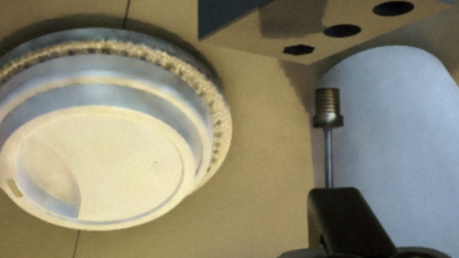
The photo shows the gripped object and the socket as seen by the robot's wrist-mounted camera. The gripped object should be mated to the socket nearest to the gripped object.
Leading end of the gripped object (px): (327, 90)
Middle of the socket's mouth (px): (342, 31)
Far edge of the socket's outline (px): (342, 37)
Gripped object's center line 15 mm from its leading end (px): (328, 150)
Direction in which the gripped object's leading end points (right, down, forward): [0.00, -0.99, 0.13]
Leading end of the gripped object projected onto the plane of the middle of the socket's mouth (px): (324, 28)
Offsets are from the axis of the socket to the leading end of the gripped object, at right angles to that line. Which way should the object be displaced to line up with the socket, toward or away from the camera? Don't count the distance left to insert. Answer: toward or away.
away
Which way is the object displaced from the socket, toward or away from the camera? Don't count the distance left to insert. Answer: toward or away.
toward
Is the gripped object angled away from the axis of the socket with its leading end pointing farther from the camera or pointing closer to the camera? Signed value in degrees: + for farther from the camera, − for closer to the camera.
-6
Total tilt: 6°
